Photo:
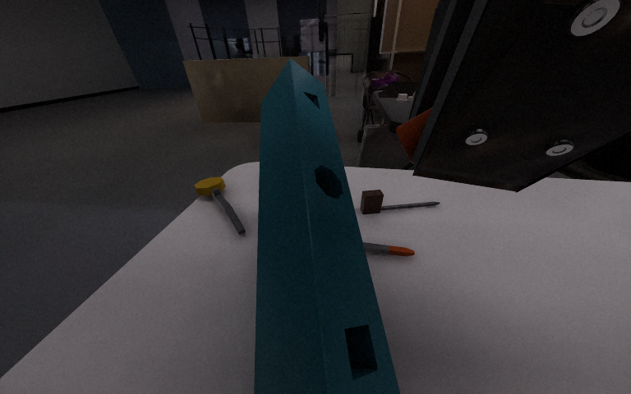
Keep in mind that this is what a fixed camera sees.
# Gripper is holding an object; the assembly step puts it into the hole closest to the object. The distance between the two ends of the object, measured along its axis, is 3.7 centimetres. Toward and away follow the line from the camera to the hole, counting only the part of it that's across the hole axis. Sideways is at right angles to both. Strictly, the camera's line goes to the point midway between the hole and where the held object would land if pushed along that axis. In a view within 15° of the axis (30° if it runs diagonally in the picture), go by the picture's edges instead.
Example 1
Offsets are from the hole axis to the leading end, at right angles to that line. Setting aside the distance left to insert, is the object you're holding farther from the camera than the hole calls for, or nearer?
Farther
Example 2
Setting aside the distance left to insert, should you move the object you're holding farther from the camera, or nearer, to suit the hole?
Nearer
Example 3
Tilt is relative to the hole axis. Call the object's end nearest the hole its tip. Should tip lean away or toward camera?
away
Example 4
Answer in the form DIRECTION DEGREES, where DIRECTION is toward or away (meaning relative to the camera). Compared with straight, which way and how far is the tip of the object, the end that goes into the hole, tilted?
toward 6.1
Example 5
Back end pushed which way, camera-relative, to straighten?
Toward the camera.
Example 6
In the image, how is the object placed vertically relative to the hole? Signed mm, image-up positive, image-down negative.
-4.9 mm
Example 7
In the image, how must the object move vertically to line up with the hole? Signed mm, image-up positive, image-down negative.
+4.9 mm
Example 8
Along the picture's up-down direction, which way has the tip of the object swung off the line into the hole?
Upward
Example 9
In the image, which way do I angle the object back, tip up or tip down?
Tip down
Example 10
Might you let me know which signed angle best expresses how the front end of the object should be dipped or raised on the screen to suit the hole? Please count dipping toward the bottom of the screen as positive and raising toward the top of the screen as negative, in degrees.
+8.2°
